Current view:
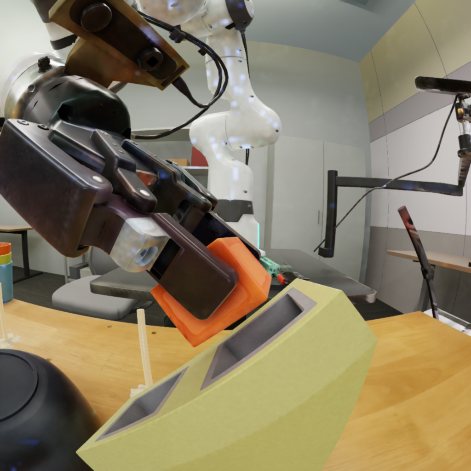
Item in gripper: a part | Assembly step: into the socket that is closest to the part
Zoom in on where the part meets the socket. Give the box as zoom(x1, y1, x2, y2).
zoom(180, 220, 350, 390)
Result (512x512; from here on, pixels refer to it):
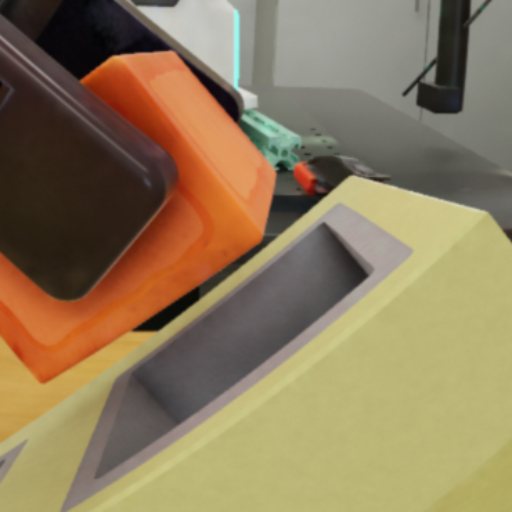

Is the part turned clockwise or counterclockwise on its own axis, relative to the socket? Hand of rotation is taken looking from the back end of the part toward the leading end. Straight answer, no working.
Clockwise

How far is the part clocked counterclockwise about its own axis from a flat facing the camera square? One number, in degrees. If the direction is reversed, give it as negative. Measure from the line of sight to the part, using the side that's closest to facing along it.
-20

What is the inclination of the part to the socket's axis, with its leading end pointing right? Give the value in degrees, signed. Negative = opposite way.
-1

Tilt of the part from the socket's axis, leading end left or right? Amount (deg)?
1° left

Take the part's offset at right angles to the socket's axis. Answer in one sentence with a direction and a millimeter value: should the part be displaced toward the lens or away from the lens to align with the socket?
It should be displaced 7.2 mm toward the lens.

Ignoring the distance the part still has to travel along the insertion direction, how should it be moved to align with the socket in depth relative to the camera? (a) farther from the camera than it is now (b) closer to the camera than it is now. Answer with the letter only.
b

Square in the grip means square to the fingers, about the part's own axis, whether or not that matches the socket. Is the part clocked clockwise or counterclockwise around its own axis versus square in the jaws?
Counterclockwise

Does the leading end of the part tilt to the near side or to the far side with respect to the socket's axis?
Far side

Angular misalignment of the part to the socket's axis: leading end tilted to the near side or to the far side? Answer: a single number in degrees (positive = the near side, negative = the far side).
-3
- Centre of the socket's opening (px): [229, 334]
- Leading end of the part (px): [172, 272]
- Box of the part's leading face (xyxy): [39, 173, 278, 388]
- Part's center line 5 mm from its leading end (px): [152, 246]
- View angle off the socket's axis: 76°
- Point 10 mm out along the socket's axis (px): [184, 281]
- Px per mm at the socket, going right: 7.1
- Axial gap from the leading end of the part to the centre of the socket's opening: 0.0111 m
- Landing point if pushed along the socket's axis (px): [220, 327]
